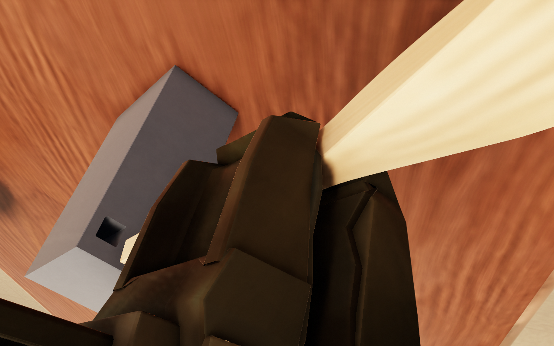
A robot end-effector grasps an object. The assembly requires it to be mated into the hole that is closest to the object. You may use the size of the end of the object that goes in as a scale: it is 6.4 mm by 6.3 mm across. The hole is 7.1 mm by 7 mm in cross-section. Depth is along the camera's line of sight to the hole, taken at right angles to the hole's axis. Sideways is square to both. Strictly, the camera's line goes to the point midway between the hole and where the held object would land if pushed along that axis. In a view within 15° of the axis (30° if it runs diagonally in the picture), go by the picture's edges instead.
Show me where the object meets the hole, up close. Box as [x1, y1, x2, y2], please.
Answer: [0, 126, 220, 346]
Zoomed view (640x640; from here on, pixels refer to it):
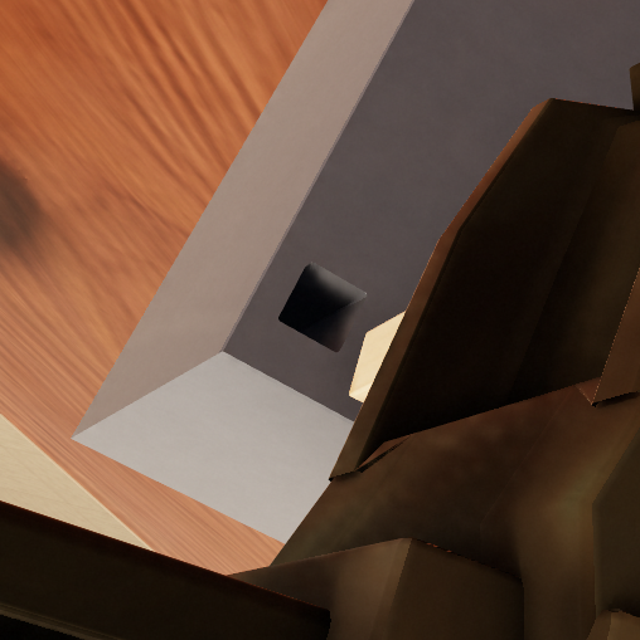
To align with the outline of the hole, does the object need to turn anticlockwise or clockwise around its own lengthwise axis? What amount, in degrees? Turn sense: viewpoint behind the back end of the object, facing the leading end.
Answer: clockwise, 9.1°
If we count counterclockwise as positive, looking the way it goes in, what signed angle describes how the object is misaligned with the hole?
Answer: 9.1°
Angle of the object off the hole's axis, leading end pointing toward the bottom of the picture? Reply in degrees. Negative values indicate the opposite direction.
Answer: 0.8
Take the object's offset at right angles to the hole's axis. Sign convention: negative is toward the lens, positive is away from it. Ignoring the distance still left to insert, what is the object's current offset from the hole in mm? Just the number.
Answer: -10.6
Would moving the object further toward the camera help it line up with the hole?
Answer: No
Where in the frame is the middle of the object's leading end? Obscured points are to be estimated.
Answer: (389, 376)
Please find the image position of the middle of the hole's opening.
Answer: (323, 306)
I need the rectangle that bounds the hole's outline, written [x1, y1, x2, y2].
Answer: [277, 259, 368, 353]
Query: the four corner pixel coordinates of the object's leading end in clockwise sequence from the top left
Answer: (365, 331), (431, 356), (413, 422), (345, 397)
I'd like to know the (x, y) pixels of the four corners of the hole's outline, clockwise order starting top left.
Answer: (309, 259), (368, 293), (338, 353), (277, 319)
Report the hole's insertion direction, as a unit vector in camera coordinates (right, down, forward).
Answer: [-0.62, 0.30, 0.72]
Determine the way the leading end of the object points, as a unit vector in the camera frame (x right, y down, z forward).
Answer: [-0.64, 0.32, 0.70]
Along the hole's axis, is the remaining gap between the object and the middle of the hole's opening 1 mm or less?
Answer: no
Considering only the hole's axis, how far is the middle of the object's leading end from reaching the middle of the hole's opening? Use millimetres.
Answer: 26.8 mm
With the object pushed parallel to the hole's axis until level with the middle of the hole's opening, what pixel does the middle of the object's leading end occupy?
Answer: (269, 430)
